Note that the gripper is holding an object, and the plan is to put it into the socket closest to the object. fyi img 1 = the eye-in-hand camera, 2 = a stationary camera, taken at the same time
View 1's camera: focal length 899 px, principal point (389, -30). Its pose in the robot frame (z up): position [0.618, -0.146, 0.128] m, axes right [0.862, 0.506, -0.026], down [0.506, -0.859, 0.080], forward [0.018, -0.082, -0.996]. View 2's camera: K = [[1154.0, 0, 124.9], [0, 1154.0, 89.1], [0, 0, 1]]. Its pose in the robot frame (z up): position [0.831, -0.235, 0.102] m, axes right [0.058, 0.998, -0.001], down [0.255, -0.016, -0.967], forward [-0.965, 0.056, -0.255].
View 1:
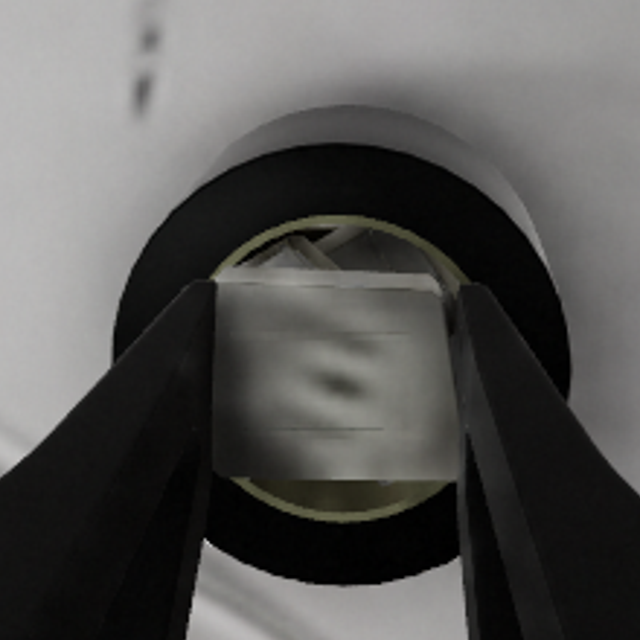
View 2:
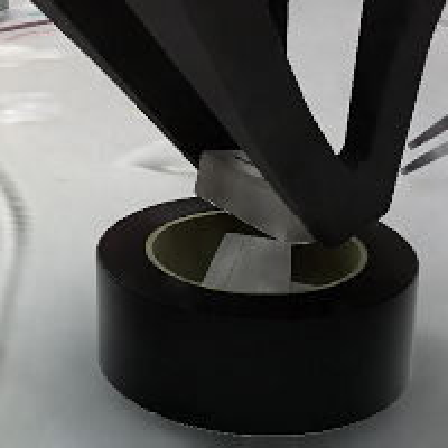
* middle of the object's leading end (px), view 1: (339, 357)
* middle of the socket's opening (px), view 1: (339, 371)
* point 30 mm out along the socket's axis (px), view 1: (312, 545)
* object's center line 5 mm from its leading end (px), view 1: (337, 370)
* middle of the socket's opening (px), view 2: (255, 247)
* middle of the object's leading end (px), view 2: (276, 216)
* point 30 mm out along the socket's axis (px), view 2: (260, 86)
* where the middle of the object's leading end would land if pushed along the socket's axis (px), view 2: (276, 243)
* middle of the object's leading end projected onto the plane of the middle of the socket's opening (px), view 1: (343, 336)
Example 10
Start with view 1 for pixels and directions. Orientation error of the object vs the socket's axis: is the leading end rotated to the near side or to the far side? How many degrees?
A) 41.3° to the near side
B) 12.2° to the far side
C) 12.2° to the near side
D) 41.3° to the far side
B
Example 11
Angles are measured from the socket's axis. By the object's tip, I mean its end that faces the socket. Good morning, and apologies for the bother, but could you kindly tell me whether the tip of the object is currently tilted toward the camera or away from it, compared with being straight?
Away
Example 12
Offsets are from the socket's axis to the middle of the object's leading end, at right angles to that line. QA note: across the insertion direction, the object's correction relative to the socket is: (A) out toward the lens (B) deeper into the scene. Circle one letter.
B
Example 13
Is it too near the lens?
Yes
